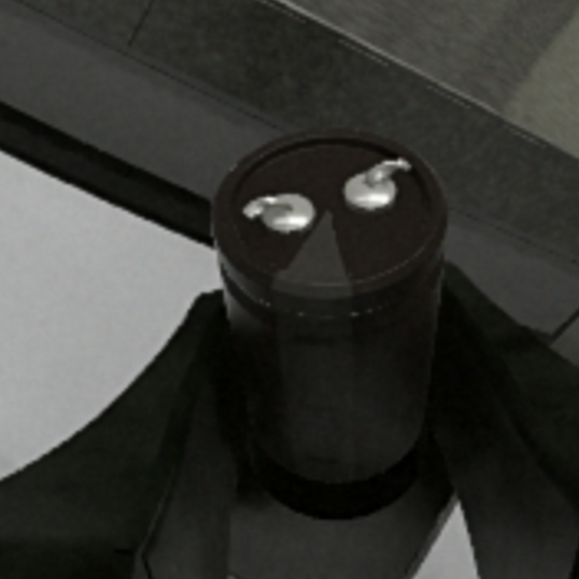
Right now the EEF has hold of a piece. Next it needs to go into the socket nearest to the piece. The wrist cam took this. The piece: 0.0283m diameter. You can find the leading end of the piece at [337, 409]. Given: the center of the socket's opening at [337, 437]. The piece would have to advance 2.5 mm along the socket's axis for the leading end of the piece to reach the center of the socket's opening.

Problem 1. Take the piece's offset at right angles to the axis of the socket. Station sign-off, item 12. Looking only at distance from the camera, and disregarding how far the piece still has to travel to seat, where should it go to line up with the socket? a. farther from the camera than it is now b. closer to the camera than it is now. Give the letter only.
b
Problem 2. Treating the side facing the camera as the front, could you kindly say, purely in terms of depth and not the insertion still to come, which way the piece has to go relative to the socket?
Toward the front
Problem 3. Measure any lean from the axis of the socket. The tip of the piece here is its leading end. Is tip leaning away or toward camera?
toward
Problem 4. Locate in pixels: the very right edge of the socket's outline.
[427, 429]
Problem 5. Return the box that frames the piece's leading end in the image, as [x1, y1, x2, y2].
[250, 341, 423, 485]
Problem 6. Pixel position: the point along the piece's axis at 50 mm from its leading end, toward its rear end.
[328, 195]
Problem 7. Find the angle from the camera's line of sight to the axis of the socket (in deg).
21 degrees
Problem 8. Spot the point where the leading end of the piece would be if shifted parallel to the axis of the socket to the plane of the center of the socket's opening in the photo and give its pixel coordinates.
[337, 415]
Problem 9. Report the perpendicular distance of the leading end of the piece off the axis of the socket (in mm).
4.0 mm
